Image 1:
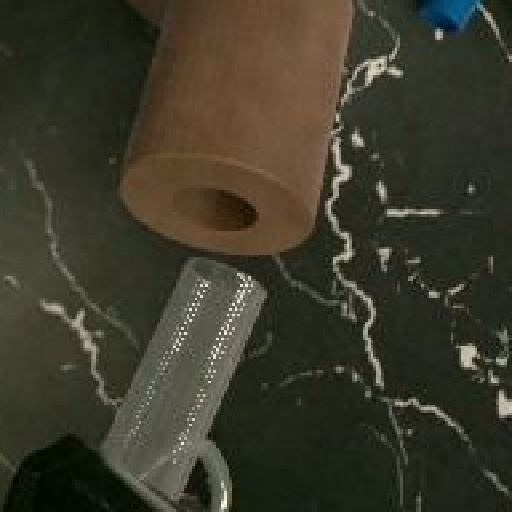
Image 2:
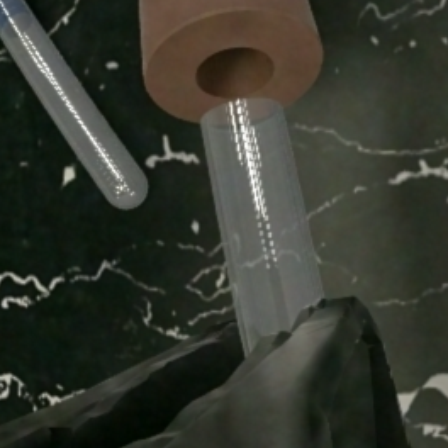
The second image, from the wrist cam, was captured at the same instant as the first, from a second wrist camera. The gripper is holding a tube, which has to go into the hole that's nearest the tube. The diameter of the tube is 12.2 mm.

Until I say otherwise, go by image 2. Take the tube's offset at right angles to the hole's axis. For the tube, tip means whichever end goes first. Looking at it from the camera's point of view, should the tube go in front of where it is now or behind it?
behind
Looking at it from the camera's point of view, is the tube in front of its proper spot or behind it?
front
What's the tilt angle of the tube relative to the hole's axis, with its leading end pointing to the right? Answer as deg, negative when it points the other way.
-0.7
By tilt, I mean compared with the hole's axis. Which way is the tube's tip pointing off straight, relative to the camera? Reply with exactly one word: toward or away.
toward
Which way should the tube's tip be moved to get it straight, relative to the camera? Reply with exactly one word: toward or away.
away
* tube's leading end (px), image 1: (226, 279)
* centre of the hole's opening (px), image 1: (215, 209)
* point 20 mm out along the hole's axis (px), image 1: (185, 334)
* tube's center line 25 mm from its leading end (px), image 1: (152, 445)
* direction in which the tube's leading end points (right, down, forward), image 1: [0.37, -0.85, 0.37]
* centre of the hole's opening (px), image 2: (235, 73)
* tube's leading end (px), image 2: (241, 115)
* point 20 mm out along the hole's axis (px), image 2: (255, 180)
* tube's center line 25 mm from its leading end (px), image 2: (275, 285)
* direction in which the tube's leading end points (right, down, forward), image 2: [-0.20, -0.92, 0.33]
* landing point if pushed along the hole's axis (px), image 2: (230, 56)
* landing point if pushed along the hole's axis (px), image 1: (242, 208)
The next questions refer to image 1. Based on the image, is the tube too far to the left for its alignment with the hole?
No
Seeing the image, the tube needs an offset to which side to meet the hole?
The left
